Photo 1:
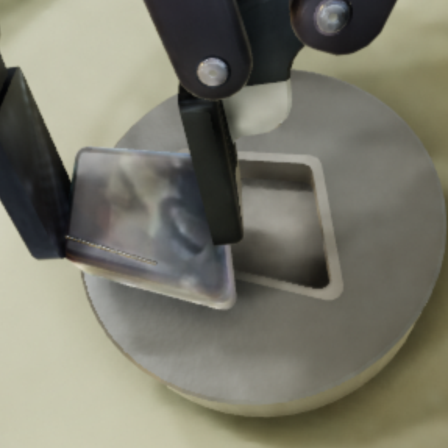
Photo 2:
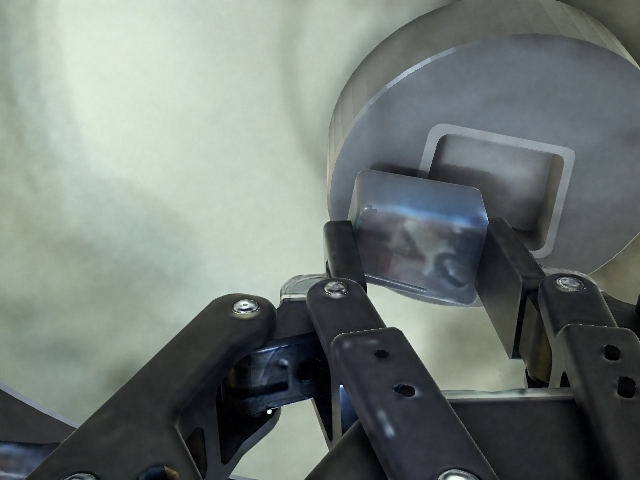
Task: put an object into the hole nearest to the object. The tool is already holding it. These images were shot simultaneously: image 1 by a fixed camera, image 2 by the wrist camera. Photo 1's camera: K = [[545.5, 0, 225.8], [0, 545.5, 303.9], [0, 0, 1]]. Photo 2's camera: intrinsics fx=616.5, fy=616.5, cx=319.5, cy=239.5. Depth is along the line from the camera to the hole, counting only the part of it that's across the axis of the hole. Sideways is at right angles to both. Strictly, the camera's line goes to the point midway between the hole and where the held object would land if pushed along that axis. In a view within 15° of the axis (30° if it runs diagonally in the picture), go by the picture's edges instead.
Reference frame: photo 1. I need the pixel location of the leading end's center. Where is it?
[163, 239]
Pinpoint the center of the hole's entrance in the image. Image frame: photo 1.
[251, 218]
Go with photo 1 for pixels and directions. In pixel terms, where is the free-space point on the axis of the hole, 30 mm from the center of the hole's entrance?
[233, 154]
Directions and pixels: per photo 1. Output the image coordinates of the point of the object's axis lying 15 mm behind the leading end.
[146, 216]
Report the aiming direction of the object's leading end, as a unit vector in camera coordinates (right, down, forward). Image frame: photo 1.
[0.16, 0.24, 0.96]
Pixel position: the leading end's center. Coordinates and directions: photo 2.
[416, 221]
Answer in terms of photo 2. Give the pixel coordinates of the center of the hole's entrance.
[494, 196]
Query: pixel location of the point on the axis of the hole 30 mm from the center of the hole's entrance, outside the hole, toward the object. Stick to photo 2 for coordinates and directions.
[517, 269]
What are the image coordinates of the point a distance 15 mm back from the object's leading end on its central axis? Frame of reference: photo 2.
[422, 260]
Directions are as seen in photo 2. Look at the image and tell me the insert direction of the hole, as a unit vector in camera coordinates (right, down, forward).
[0.02, -0.67, 0.74]
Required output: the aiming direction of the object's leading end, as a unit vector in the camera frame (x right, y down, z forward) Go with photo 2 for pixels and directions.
[0.01, -0.72, 0.69]
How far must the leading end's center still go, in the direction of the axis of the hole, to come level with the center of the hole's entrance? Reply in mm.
5 mm
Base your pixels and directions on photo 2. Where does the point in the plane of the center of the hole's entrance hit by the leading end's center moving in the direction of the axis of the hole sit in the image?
[414, 211]
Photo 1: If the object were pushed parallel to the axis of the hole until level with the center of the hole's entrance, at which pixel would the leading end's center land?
[168, 246]
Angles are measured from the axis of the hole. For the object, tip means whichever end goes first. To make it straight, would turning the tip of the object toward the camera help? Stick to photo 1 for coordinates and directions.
Yes
